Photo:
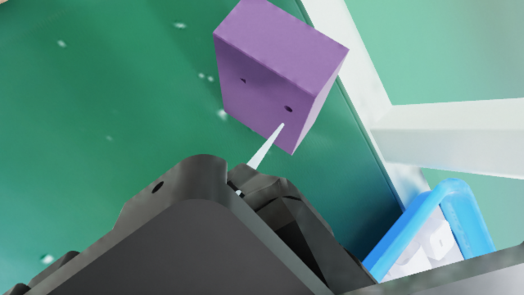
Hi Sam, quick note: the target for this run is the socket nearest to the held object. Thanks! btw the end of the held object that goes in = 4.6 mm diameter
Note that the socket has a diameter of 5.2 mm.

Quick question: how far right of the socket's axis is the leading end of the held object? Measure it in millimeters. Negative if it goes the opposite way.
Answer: +2.4
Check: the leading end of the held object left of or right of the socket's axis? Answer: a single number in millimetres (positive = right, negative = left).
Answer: +2.4
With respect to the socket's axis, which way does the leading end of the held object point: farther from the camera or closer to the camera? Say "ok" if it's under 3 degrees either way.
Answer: Farther
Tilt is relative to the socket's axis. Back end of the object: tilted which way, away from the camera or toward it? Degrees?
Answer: Toward the camera, 10°
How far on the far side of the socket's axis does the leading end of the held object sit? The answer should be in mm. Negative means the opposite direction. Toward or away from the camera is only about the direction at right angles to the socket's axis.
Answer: -4.6
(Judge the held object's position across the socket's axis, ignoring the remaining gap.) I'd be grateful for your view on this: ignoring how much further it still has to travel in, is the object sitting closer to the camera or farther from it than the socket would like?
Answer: closer
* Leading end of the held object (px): (283, 124)
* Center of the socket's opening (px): (288, 108)
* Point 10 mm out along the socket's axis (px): (277, 123)
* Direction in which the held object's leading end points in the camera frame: [0.54, -0.72, 0.45]
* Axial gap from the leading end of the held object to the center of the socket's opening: 10.3 mm
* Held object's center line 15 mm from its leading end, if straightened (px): (266, 147)
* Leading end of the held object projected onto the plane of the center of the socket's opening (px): (294, 108)
